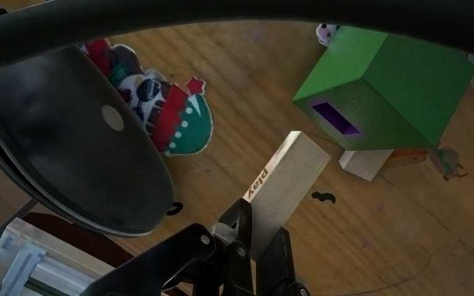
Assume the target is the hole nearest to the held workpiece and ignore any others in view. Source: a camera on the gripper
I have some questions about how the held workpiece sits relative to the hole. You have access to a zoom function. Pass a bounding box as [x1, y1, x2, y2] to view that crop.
[190, 70, 390, 270]
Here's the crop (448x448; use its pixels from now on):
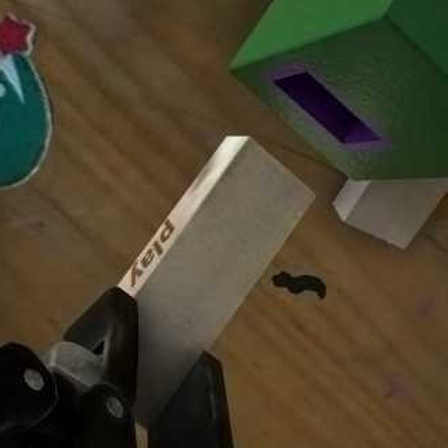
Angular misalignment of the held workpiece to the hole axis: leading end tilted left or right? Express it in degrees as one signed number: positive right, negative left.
+3
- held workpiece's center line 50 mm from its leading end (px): (161, 318)
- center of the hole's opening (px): (326, 110)
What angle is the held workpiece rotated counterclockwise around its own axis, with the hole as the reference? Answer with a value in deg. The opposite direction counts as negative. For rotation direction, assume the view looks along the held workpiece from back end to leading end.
0
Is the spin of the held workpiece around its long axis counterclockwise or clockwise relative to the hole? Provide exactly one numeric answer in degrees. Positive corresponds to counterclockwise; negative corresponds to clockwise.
0
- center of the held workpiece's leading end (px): (271, 164)
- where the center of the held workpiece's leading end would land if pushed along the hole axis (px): (299, 121)
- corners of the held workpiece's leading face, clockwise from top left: (226, 135), (250, 135), (318, 195), (290, 191)
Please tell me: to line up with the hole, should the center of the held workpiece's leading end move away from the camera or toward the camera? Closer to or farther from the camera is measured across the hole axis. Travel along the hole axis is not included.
toward
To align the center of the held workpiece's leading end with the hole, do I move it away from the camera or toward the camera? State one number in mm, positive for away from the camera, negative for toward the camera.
-13.9
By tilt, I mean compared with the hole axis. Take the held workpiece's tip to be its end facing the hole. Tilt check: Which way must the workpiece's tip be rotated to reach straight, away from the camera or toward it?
The tip must be rotated 5° away from the camera.
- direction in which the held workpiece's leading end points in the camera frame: [0.60, -0.79, 0.13]
